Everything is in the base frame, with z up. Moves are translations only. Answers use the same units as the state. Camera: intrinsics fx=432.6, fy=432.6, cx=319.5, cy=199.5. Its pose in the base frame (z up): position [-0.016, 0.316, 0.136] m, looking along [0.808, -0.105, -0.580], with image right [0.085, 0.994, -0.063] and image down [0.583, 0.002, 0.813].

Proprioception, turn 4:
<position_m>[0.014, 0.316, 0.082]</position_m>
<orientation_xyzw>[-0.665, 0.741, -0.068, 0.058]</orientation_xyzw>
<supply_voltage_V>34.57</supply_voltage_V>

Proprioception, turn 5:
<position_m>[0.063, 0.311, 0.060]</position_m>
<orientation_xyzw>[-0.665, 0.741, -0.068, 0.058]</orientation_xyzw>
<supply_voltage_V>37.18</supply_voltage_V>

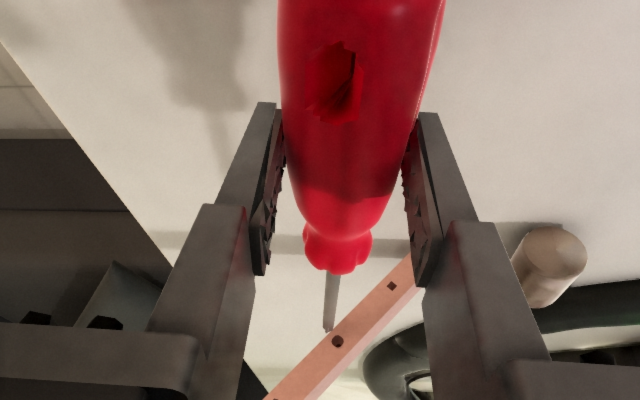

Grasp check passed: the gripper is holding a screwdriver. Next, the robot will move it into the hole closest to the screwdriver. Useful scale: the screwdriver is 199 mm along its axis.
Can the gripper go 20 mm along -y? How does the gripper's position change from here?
[0.000, -0.020, 0.000]

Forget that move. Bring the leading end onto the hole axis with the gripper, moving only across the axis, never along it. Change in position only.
[0.000, 0.005, 0.003]

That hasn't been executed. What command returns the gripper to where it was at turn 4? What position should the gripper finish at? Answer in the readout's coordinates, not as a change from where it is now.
[0.014, 0.316, 0.082]
